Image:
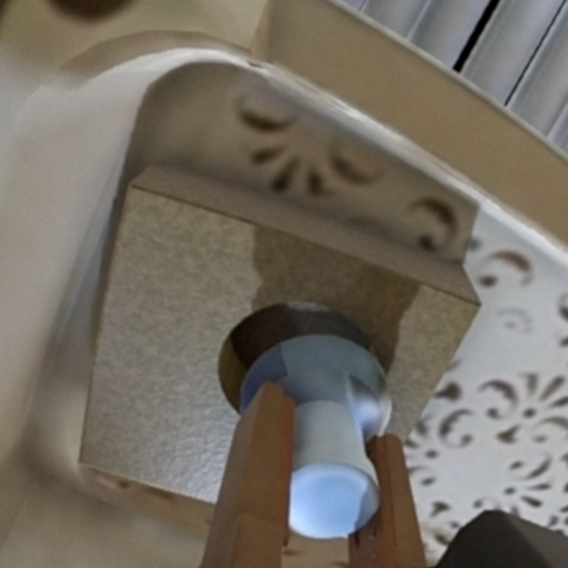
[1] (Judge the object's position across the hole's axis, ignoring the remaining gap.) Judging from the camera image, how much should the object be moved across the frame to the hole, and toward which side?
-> 4.4 mm toward the left
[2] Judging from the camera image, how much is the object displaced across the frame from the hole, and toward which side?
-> 4.4 mm toward the right
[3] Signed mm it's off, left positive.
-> -4.4 mm
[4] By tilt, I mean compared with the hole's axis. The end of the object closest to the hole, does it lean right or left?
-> It leans left.
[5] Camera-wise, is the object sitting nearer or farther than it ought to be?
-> farther
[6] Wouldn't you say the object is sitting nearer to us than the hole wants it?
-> No
